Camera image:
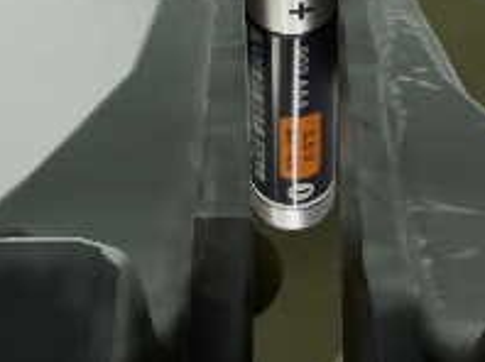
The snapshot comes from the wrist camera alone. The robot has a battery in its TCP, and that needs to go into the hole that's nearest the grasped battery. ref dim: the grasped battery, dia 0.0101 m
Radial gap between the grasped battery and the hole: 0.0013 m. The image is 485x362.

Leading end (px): (292, 195)
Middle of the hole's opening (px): (234, 273)
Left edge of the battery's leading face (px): (250, 198)
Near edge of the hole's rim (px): (237, 321)
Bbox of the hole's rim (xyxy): [186, 227, 283, 321]
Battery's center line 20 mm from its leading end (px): (291, 87)
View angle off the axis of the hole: 24°
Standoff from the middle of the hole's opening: 21 mm
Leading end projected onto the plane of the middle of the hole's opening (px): (295, 270)
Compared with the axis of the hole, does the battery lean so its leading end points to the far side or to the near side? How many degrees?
8° to the near side
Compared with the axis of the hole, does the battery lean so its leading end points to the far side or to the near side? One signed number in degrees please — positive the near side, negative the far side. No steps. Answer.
+8
